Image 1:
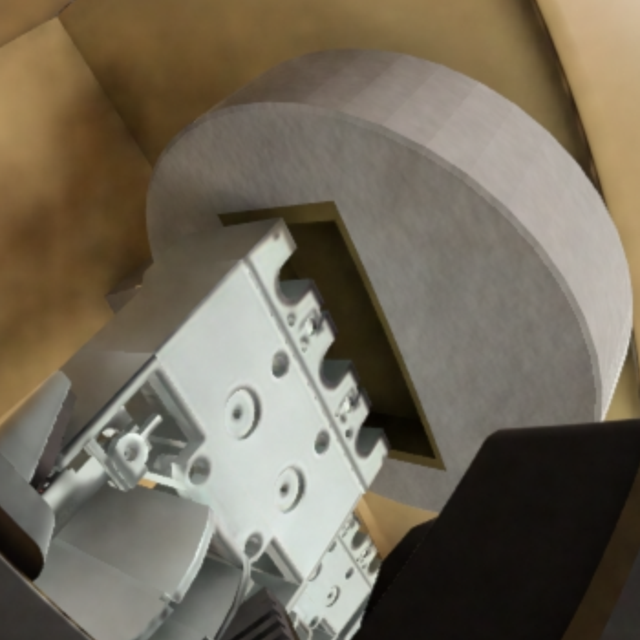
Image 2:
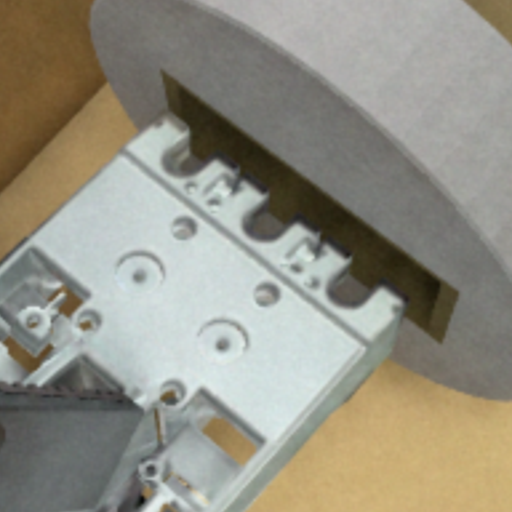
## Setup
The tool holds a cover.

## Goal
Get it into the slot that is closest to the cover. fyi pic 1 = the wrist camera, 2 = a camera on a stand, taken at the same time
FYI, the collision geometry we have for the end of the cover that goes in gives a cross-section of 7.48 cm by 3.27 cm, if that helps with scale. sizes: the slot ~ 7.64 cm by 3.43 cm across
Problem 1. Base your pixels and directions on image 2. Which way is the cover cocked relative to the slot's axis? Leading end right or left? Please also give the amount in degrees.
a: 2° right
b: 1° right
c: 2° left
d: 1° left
a
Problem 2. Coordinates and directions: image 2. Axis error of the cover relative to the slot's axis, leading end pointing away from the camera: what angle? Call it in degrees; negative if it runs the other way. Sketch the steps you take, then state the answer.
If it were straight, the cover would be seen about 74° from end-on
It's seen about 68° from end-on
Its rear end leans 74 - 68 = 6° closer to the camera, so its leading end points farther from the camera
=> +6
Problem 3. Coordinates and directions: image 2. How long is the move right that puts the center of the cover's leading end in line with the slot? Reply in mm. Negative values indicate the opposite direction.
+0.9
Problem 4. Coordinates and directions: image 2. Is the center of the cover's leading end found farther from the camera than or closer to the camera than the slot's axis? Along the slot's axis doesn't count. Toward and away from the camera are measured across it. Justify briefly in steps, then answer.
Image 2: leading end at [280, 231], slot at [304, 210]
Image 1: leading end at [293, 345], slot at [340, 349]
Let g be the gap along the axis, d the offset away from image 2's camera, and s the offset to the right in image 2
s ≈ -0.9 mm
In image 2 it looks 7.8 mm out along the axis: 0.95 g + 0.3 d = 7.8
In image 1 it looks -10.3 mm across the axis (right is positive): -0.83 d + 0.56 s = -10.3
Solving: g = 4.5 mm, d = 11.8 mm
=> Farther
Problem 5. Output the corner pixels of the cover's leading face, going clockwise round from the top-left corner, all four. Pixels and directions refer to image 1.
[185, 233], [281, 216], [391, 448], [300, 436]
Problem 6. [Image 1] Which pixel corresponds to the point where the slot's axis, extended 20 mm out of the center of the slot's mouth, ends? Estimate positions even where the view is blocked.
[296, 404]
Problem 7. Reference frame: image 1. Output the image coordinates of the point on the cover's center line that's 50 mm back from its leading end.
[181, 489]
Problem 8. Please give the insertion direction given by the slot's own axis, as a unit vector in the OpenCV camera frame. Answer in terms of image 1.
[0.66, -0.60, 0.45]
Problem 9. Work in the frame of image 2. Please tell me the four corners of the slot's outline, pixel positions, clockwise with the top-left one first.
[176, 83], [441, 282], [427, 330], [188, 148]
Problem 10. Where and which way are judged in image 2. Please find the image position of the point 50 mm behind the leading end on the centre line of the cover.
[139, 376]
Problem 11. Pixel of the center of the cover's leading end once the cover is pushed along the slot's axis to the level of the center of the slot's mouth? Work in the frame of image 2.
[291, 218]
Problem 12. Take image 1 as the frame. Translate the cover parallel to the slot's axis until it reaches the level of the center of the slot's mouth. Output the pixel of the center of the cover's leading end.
[303, 335]
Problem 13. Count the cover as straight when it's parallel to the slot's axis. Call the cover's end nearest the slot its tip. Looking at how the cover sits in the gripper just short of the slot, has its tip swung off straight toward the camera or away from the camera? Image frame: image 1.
Its tip has swung 5° away from the camera.
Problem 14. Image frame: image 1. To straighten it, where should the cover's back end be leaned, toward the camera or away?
It should be leaned away from the camera.
